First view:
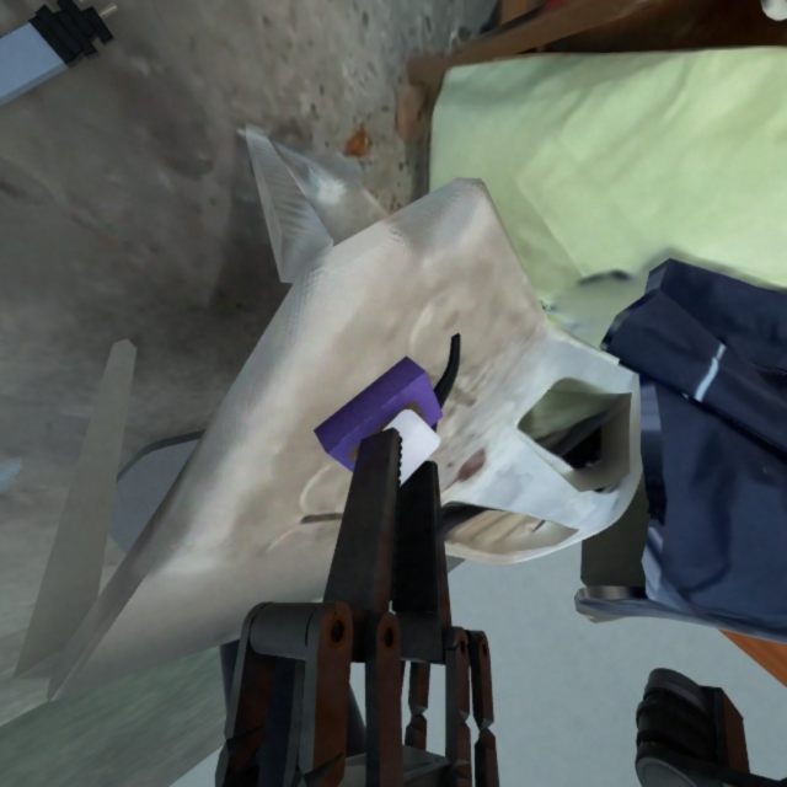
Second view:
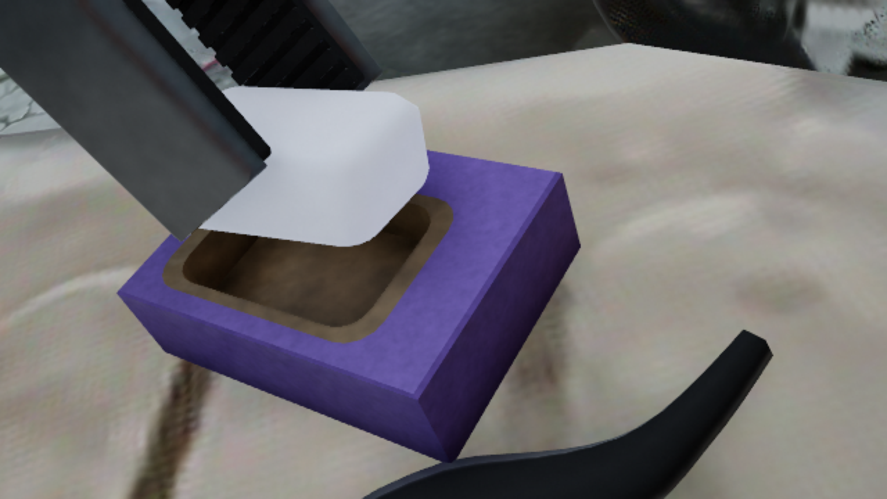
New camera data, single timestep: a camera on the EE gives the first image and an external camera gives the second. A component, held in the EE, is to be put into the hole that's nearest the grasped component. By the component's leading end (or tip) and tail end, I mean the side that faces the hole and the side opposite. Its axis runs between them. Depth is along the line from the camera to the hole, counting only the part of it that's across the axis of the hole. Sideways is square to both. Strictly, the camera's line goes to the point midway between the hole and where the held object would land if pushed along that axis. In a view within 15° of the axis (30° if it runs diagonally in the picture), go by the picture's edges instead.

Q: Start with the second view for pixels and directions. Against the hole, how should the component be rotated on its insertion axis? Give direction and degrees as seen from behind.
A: Clockwise 8.6°
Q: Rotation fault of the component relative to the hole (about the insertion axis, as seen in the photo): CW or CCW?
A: CCW
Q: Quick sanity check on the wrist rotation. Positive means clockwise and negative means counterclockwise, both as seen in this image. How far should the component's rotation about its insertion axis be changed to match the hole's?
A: 8.6°
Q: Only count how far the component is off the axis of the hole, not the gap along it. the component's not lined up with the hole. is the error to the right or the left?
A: to the right
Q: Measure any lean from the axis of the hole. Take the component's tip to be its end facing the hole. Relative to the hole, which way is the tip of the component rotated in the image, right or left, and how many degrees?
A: Left, 12.6 degrees
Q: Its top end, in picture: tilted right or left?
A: right
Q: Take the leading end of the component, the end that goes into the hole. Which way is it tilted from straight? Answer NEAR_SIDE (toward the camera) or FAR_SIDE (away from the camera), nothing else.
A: NEAR_SIDE
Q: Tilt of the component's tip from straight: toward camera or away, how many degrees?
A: Toward, 9.6°
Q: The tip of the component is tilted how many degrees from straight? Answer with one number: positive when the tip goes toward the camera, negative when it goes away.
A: +9.6°
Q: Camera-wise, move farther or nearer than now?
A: Nearer
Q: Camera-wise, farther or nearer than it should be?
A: Farther
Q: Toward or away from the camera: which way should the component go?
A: Toward the camera
